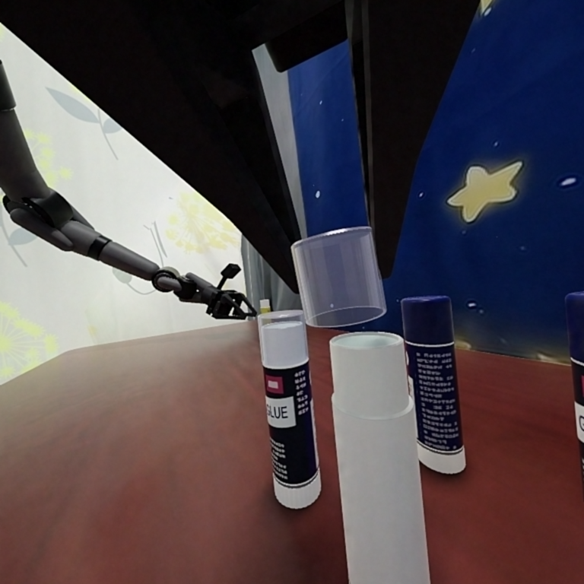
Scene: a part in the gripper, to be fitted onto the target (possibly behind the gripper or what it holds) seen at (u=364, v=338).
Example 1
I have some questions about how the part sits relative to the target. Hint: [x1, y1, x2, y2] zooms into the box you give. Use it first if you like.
[280, 210, 450, 380]
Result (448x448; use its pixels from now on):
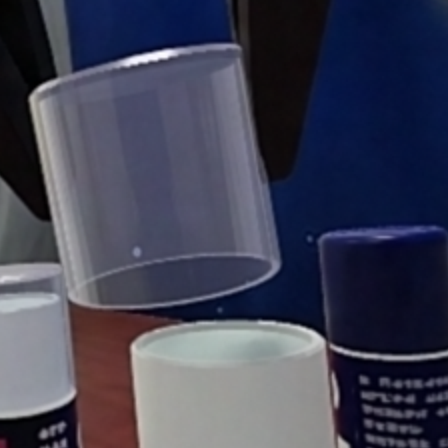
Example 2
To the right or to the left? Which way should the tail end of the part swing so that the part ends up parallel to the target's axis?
right
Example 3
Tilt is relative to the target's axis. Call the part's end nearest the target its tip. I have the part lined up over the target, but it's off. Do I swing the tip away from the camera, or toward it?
Toward the camera.
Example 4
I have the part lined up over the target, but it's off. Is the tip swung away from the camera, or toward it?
Away from the camera.
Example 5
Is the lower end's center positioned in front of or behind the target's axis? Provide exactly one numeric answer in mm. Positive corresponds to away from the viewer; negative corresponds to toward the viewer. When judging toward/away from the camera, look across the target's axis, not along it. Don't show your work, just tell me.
-2.6
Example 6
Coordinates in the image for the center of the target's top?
[223, 339]
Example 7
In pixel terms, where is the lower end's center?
[169, 277]
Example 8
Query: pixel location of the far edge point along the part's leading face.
[170, 258]
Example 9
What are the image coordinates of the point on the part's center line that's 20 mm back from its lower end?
[140, 113]
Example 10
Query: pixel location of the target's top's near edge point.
[229, 363]
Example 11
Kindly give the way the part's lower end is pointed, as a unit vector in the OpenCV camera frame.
[0.19, 0.98, 0.08]
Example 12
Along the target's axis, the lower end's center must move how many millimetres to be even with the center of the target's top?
8.2 mm
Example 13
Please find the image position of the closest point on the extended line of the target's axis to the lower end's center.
[217, 272]
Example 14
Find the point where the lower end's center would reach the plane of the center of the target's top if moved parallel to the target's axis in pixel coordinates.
[176, 345]
